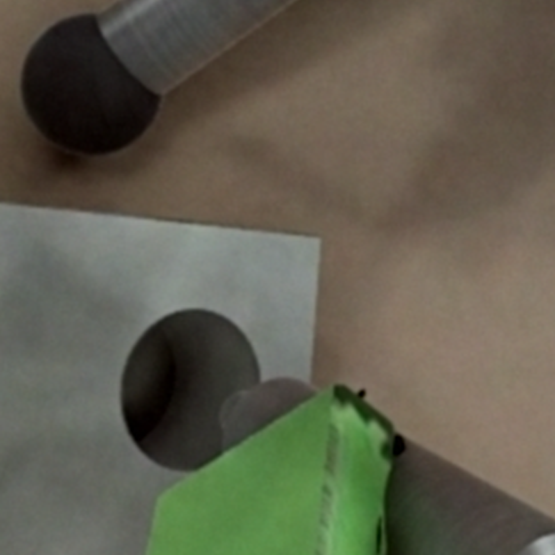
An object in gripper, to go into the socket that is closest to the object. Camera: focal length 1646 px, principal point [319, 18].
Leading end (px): [240, 413]
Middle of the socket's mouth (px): [192, 389]
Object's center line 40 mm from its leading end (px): [427, 533]
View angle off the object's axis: 27°
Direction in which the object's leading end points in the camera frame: [-0.42, -0.03, 0.90]
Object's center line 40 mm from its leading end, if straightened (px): [481, 454]
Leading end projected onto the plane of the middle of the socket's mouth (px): [172, 401]

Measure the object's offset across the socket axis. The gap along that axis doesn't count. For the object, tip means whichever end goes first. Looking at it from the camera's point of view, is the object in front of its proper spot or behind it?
front

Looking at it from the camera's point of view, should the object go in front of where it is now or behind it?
behind

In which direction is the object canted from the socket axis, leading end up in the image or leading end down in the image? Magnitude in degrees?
Up, 10°

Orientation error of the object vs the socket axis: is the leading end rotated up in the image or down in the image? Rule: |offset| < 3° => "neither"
Up

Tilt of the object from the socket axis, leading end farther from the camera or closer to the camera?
Farther

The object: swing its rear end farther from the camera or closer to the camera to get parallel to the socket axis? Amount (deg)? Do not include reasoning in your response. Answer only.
Farther, 6°
